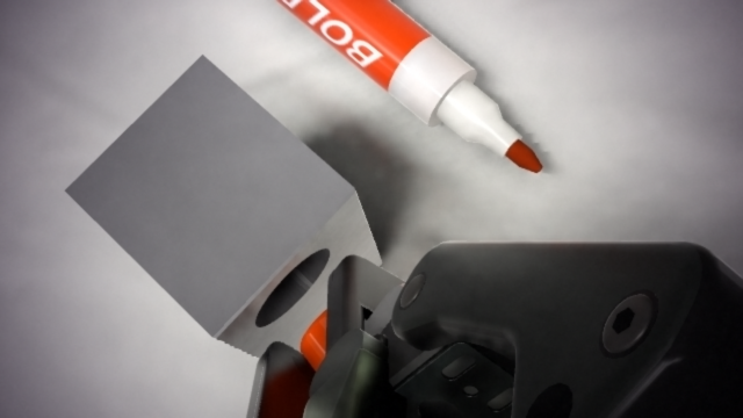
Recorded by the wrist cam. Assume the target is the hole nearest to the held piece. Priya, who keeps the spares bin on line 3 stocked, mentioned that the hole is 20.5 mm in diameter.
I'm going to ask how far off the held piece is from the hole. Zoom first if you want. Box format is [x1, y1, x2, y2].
[220, 210, 390, 380]
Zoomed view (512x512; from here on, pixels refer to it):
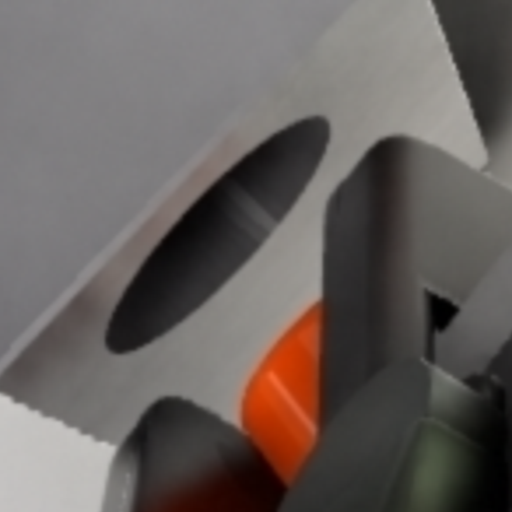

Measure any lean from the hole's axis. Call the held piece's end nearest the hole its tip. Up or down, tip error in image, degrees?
Up 4.5°

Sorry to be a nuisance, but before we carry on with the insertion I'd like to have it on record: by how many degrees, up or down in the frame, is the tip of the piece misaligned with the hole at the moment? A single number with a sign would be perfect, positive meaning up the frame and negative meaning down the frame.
+4.5°

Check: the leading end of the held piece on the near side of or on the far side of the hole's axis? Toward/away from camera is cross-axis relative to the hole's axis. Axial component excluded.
Far side

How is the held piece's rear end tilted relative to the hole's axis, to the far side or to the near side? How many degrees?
Near side, 8.4 degrees

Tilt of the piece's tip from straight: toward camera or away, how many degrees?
Away, 8.4°

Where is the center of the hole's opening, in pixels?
(220, 235)

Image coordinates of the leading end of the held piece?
(337, 340)

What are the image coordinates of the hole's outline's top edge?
(328, 120)

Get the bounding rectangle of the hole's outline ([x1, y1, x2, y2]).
[105, 116, 330, 353]

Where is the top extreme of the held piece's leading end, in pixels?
(430, 253)

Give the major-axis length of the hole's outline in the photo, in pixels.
318 px

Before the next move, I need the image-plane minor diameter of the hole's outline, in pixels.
79 px

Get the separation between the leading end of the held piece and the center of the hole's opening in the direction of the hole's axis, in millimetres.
9.8 mm

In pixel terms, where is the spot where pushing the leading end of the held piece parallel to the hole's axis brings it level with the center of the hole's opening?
(231, 240)

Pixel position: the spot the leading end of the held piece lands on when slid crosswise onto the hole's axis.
(328, 337)

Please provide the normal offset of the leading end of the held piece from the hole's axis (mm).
3.0 mm
